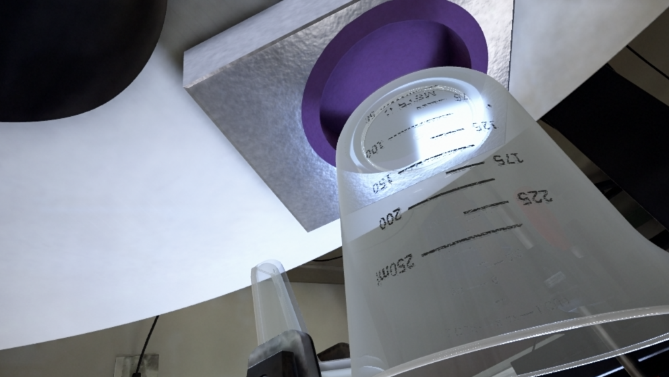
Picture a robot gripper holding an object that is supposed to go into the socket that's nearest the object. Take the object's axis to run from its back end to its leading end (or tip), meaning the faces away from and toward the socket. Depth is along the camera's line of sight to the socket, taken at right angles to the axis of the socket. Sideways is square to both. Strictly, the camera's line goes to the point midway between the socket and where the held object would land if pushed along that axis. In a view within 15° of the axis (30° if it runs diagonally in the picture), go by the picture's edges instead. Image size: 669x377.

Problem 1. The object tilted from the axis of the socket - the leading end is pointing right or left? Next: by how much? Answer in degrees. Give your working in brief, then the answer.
Leading end at (417, 134)
50 mm back along its center line: (462, 244)
If it were straight, that would be at (484, 234)
The difference has a component of 24.8 px left
At about 3.33 px/mm, that's 24.8 / 3.33 = 7.4 mm
Its back end leans asin(7.4 / 50) = 9° that way, so its leading end points right
So: Right, 9°
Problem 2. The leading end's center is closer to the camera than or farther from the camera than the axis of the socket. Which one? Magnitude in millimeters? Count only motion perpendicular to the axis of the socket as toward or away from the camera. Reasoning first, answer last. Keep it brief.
Leading end at (417, 134), socket at (396, 103)
Gap along the axis ≈ 28.5 mm
Pushed straight in, it lands at (391, 95)
Its miss has a component of 9.2 px closer to the camera
Scale that way ≈ 1.66 px/mm
Offset = 9.2 / 1.66 = 5.5 mm
So: Closer, 5.5 mm
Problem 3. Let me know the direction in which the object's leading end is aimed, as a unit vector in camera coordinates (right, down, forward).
[-0.15, -0.79, 0.59]
